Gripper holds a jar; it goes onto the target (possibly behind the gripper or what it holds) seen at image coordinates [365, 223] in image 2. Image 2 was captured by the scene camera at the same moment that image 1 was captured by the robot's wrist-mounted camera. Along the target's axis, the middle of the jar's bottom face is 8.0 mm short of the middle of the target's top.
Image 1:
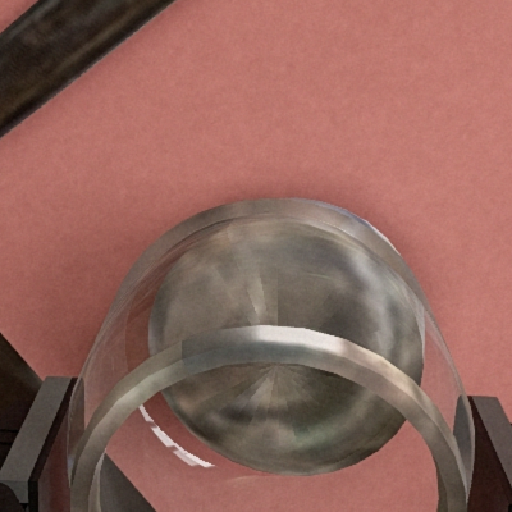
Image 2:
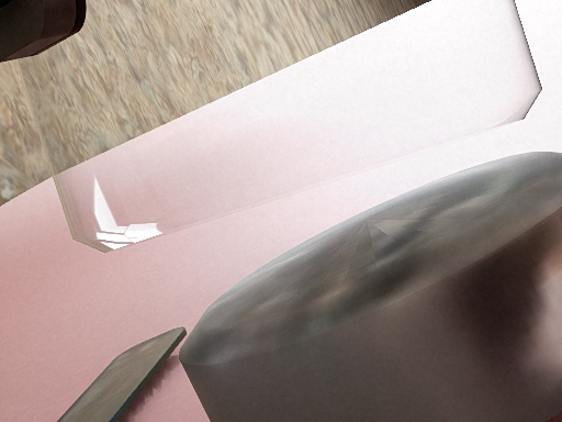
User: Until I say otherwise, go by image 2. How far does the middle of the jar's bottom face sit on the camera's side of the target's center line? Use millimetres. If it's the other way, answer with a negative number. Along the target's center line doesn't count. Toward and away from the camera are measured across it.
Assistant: -6
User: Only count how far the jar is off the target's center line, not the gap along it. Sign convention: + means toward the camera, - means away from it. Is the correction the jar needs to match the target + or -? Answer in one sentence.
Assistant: The correction is +.
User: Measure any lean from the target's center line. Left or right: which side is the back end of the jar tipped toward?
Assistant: Right
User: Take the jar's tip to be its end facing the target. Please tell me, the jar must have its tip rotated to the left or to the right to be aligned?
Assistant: To the right.
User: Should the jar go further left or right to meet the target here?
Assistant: right
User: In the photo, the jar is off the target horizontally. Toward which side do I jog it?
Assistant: The right side
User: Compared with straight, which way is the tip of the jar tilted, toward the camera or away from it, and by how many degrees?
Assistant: Toward the camera, 6°
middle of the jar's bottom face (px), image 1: (270, 350)
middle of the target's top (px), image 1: (276, 363)
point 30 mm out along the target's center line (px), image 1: (251, 427)
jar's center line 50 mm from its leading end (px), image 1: (267, 477)
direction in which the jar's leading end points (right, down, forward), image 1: [0.03, -0.29, 0.96]
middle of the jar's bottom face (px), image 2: (313, 186)
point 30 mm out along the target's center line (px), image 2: (280, 45)
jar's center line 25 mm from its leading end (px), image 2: (264, 33)
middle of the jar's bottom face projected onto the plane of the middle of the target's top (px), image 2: (335, 231)
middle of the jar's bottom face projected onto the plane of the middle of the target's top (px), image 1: (276, 335)
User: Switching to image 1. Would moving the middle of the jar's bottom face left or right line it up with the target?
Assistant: right
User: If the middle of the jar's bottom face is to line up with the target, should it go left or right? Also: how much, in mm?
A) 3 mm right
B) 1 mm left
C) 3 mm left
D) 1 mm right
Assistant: A
